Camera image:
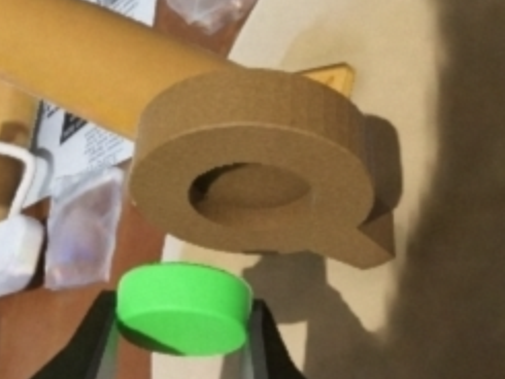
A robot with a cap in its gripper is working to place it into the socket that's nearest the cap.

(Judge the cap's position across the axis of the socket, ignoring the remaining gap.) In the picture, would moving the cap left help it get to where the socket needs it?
No
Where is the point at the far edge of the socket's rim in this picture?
[247, 229]
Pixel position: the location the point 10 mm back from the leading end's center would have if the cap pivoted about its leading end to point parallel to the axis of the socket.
[182, 328]
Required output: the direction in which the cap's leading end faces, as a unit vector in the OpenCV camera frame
[0.06, -0.92, 0.39]
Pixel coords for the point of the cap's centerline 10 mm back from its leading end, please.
[182, 329]
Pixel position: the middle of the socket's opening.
[251, 198]
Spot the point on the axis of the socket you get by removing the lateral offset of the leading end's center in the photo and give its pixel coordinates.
[246, 303]
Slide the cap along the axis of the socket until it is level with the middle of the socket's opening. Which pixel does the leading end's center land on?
[194, 185]
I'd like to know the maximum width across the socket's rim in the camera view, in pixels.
127 px
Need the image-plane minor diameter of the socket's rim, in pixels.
67 px
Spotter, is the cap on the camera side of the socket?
Yes
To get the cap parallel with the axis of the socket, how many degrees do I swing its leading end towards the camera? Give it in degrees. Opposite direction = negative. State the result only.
-1
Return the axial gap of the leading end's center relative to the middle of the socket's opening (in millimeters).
31.0 mm
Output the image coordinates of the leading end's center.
[185, 291]
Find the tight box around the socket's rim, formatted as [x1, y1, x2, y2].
[188, 162, 315, 230]
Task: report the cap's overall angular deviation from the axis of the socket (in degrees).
1°
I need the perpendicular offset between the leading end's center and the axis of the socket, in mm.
16.1 mm
